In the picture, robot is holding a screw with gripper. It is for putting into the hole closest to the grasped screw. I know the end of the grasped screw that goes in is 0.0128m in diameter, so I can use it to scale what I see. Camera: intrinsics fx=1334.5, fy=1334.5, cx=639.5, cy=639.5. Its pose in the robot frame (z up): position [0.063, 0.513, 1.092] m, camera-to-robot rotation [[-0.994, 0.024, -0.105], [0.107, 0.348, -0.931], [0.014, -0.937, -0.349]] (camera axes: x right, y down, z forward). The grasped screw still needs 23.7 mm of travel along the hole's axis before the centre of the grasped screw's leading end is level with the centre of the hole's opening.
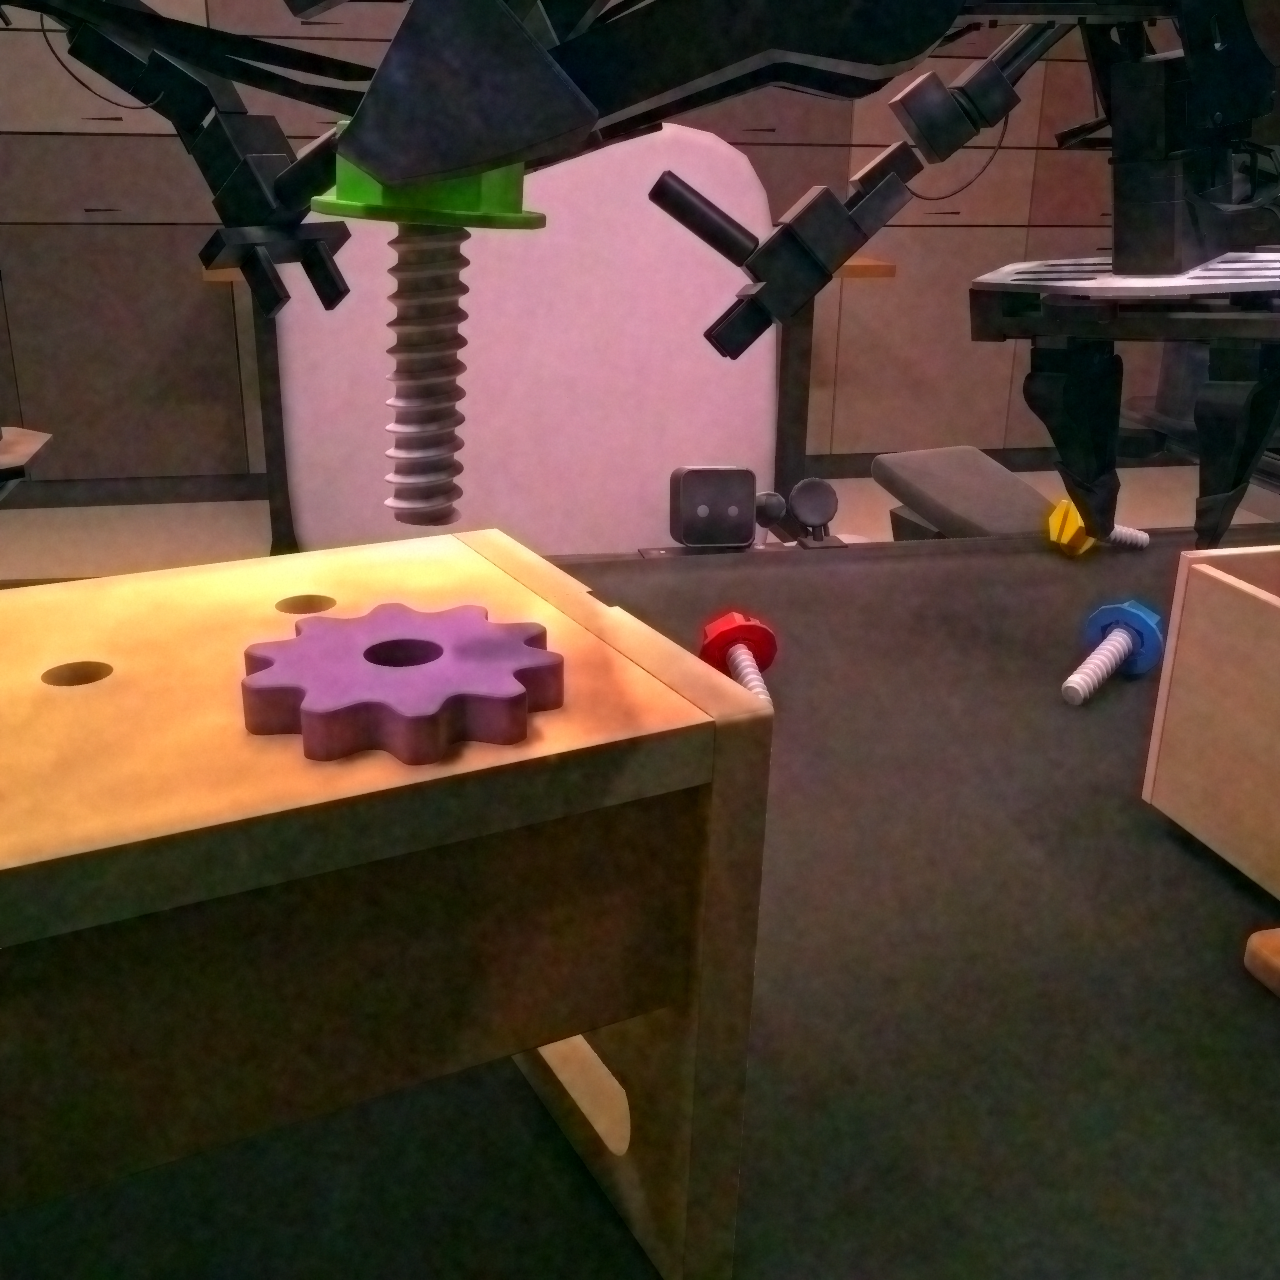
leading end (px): [426, 518]
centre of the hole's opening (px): [403, 652]
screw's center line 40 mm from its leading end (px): [432, 264]
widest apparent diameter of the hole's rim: 80 px
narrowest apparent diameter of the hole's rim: 27 px
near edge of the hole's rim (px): [403, 666]
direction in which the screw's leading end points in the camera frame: [-0.08, 0.94, 0.33]
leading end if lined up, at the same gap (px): [396, 516]
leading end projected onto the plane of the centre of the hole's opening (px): [432, 654]
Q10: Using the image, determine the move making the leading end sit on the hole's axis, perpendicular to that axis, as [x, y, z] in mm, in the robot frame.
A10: [5.0, -1.5, 0.0]
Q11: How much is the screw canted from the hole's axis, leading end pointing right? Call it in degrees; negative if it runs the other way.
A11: -4
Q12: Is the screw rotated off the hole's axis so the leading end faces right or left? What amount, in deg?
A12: left, 4°
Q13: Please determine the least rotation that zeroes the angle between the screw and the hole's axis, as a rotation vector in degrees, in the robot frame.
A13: [-1, 4, 0]
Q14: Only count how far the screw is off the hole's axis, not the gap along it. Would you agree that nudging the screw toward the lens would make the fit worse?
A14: Yes
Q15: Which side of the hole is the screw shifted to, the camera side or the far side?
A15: The camera side, 2 mm.
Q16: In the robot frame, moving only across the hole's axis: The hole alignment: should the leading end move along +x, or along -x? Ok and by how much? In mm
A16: +x, 5 mm
